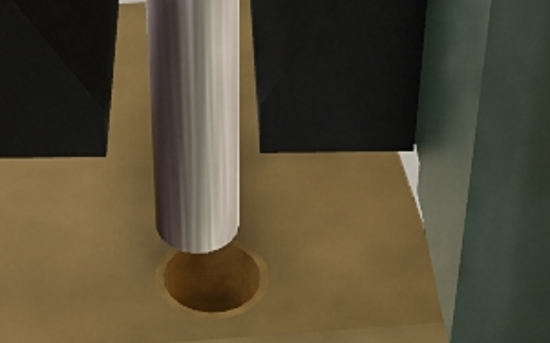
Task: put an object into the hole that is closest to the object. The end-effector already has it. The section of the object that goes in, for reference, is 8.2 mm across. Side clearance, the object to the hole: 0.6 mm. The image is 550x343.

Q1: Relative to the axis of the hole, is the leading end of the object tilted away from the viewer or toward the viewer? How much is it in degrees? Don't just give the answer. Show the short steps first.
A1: Leading end at (197, 225)
20 mm back along its center line: (193, 61)
If it were straight, that would be at (195, 59)
The difference has a component of 1.4 px toward the viewer
At about 6.5 px/mm, that's 1.4 / 6.5 = 0.2 mm
Its back end leans asin(0.2 / 20) = 1° that way, so its leading end points away from the viewer
Final answer: 1° away

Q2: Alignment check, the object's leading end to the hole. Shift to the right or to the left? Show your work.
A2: Leading end at (197, 225), hole at (212, 276)
Gap along the axis ≈ 3.2 mm
Pushed straight in, it lands at (197, 250)
Its miss has a component of 14.4 px to the left
Scale that way ≈ 10.2 px/mm
Offset = 14.4 / 10.2 = 1.4 mm
Final answer: right

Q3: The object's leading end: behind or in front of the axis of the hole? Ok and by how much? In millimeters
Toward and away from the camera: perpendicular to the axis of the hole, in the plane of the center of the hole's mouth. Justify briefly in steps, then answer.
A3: Leading end at (197, 225), hole at (212, 276)
Gap along the axis ≈ 3.2 mm
Pushed straight in, it lands at (197, 250)
Its miss has a component of 26.2 px away from the viewer
Scale that way ≈ 7.33 px/mm
Offset = 26.2 / 7.33 = 3.6 mm
Final answer: 3.6 mm behind
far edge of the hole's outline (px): (211, 241)
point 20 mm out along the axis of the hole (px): (211, 112)
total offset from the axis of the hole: 3.9 mm
